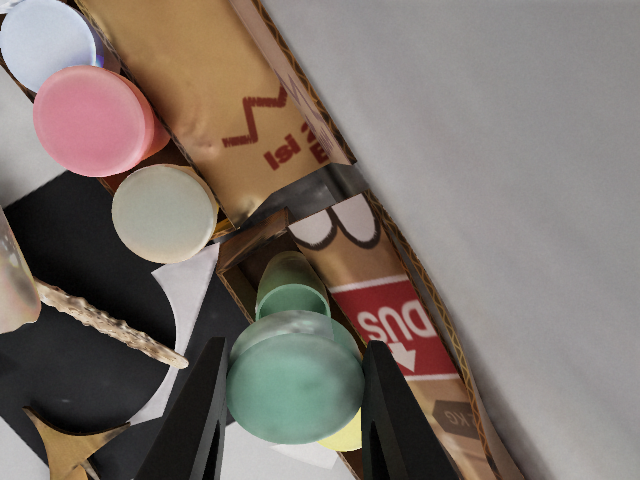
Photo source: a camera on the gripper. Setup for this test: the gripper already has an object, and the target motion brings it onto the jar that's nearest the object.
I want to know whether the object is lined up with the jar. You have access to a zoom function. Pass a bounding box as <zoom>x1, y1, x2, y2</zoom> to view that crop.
<zoom>100, 110, 450, 460</zoom>
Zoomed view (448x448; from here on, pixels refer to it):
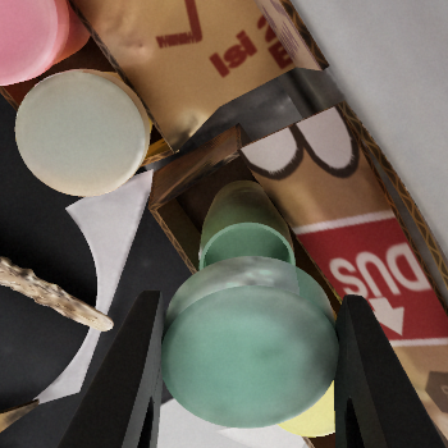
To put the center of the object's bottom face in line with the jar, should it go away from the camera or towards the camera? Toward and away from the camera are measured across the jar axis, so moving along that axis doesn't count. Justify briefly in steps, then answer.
Leading end at (249, 327), jar at (247, 267)
Gap along the axis ≈ 43.6 mm
Pushed straight on, it lands at (244, 239)
Its miss has a component of 28.6 px towards the camera
Scale that way ≈ 3.58 px/mm
Offset = 28.6 / 3.58 = 8.0 mm
Answer: away
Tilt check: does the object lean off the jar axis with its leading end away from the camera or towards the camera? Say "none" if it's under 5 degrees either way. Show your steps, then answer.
If it were straight, the object would be seen about 30° from end-on
It's seen about 38° from end-on
Its rear end leans 38 - 30 = 8° away from the camera, so its leading end points towards the camera
Answer: towards
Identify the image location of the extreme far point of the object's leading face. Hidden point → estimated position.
(254, 392)
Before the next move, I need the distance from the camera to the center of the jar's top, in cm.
14.7 cm
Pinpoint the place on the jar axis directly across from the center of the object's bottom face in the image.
(255, 366)
